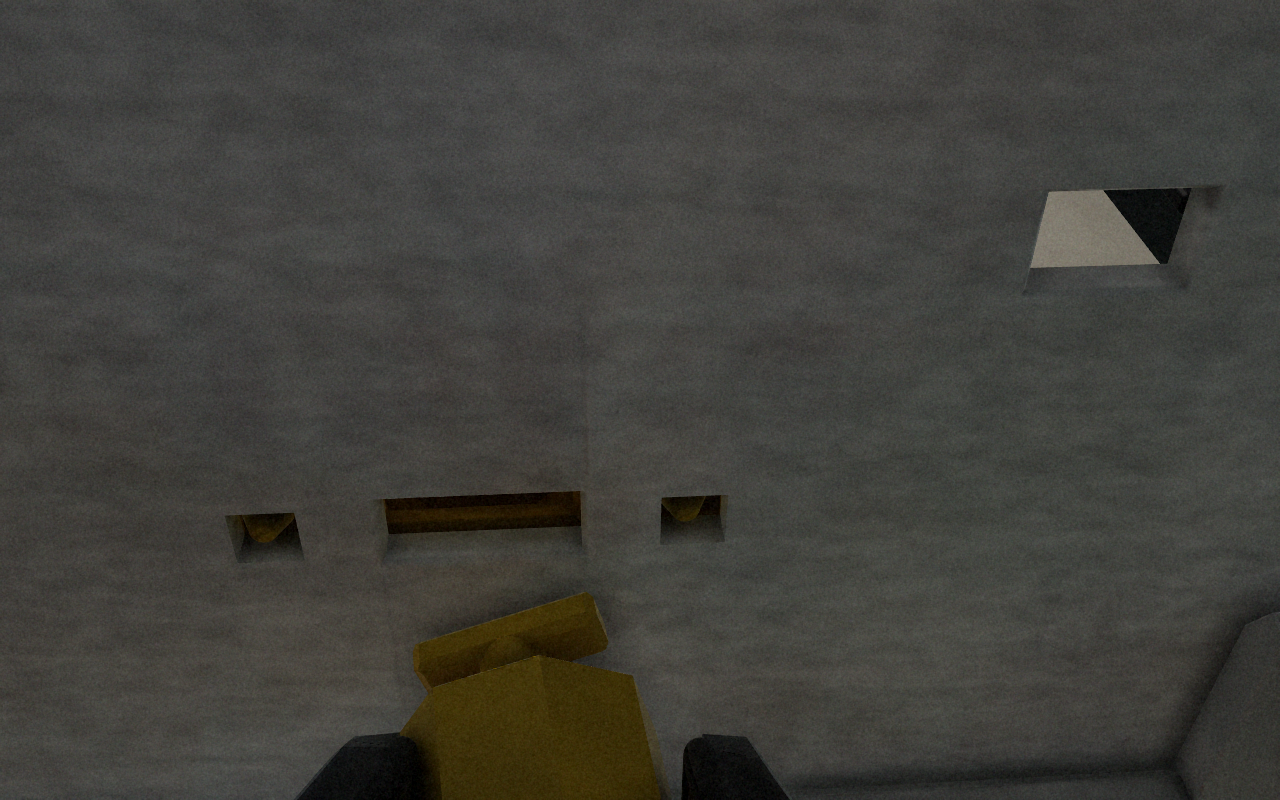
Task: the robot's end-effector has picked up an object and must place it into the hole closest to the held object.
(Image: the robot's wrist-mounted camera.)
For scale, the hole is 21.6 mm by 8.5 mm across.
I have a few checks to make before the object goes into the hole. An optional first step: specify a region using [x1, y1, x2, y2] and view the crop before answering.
[270, 300, 770, 800]
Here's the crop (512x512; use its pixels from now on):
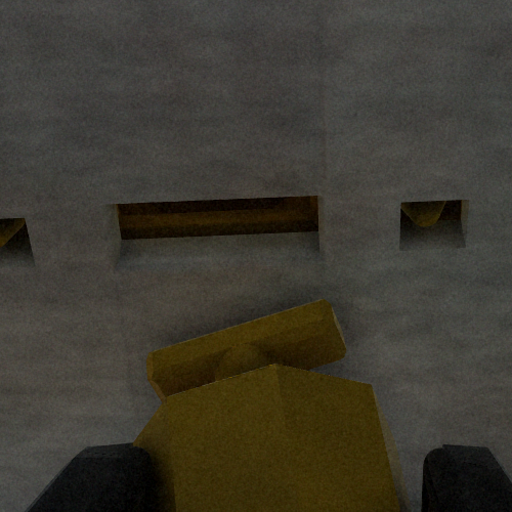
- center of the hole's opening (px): (216, 234)
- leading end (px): (244, 338)
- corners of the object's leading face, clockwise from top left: (142, 347), (326, 290), (343, 329), (165, 384)
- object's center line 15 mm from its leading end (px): (262, 460)
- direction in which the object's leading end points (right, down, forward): [-0.19, -0.65, 0.73]
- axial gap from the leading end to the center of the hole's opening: 7.3 mm
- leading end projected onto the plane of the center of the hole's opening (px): (245, 287)
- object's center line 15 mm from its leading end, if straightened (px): (242, 458)
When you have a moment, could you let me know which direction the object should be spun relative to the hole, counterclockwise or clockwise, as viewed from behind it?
Clockwise
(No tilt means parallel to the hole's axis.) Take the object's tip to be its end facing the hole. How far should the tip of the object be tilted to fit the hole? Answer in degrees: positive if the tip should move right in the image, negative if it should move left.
+7°
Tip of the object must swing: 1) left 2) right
2
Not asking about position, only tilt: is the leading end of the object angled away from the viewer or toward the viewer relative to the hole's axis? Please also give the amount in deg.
toward, 2°
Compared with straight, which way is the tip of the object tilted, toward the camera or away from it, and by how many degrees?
Toward the camera, 2°
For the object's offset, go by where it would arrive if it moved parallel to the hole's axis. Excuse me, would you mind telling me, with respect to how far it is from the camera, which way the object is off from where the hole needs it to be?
Too far from the camera
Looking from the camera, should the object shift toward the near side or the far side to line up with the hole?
Near side
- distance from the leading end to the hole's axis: 8.6 mm
